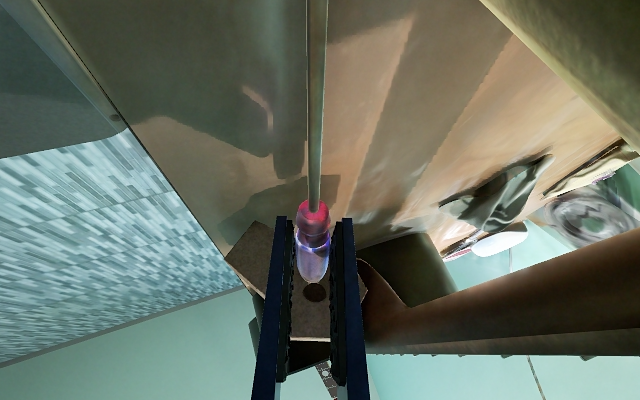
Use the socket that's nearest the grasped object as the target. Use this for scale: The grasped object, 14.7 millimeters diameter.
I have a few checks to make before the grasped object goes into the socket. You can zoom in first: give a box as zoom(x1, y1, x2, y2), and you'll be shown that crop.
zoom(220, 190, 350, 320)
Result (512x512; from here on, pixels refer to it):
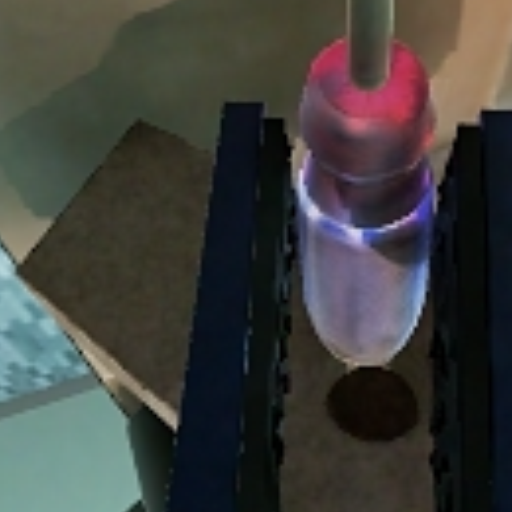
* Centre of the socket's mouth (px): [376, 385]
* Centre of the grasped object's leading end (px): [364, 322]
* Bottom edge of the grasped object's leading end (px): [363, 369]
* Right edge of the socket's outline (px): [431, 386]
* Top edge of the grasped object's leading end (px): [364, 276]
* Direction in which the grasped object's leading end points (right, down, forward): [-0.03, 0.58, 0.81]
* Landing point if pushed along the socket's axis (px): [360, 353]
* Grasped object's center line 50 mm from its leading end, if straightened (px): [378, 186]

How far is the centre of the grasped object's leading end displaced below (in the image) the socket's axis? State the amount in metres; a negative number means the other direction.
-0.0044

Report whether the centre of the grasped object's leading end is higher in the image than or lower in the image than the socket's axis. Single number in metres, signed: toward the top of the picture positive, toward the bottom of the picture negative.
0.0044

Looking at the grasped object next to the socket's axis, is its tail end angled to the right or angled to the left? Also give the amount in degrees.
Left, 1°

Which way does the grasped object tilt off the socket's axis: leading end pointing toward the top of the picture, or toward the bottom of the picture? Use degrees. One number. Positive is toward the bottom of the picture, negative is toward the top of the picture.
8

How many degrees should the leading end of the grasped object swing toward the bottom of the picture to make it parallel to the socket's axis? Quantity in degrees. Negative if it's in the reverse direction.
-8
